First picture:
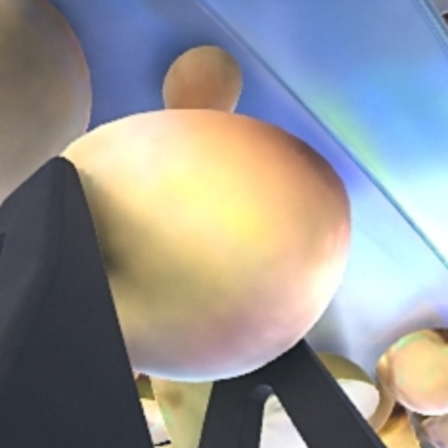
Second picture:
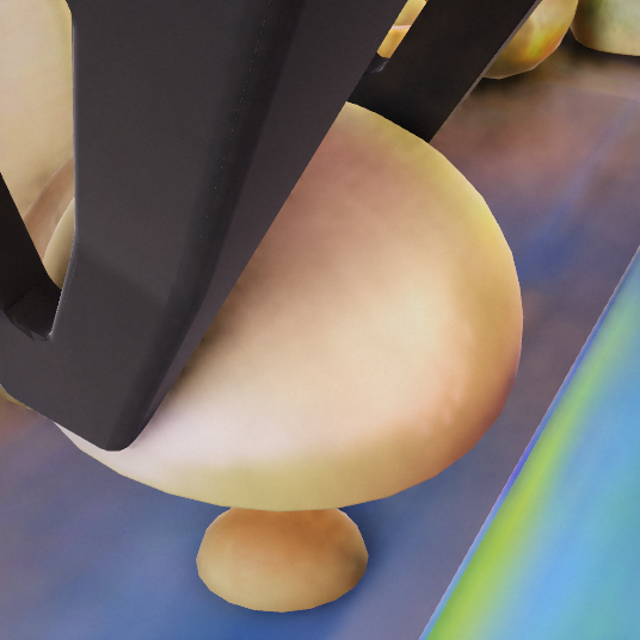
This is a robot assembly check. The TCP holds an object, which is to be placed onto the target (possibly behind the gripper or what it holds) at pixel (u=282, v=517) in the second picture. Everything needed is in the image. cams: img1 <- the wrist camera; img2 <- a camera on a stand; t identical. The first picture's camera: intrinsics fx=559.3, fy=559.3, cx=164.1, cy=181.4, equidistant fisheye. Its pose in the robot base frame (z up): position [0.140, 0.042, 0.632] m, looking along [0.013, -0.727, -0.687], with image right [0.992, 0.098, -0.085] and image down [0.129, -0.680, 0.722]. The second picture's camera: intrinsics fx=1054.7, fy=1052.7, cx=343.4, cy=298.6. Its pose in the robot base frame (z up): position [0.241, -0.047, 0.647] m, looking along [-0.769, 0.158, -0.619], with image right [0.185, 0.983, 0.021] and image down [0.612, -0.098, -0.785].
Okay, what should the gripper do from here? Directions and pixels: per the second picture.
It's lined up and straight, so guide it straight on.
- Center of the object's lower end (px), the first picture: (191, 232)
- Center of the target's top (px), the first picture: (200, 110)
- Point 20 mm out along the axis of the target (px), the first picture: (197, 175)
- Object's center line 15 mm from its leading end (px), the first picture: (190, 304)
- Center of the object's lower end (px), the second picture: (277, 322)
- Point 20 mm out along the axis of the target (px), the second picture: (280, 411)
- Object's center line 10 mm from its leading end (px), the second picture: (278, 253)
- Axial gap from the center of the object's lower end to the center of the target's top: 34.1 mm
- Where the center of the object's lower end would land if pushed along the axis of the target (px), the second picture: (281, 516)
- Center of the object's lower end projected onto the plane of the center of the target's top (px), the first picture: (199, 110)

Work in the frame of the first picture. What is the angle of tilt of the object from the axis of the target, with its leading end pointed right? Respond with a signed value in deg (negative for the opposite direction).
-2.2
